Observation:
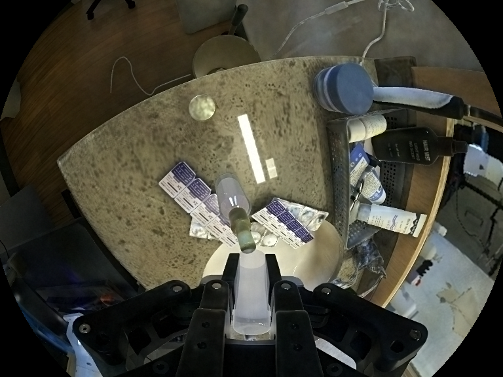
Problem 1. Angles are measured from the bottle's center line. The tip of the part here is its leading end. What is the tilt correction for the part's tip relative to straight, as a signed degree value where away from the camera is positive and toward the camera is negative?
-3°

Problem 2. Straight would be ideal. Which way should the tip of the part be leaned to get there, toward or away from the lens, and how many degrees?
Toward the lens, 3°

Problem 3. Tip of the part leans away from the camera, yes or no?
Yes

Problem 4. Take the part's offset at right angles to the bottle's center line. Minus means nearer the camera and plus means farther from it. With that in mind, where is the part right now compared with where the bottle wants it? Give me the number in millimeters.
+1.7 mm

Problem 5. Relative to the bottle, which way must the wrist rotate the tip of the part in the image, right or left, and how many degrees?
Left, 13 degrees

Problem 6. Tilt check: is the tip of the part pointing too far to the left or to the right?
right
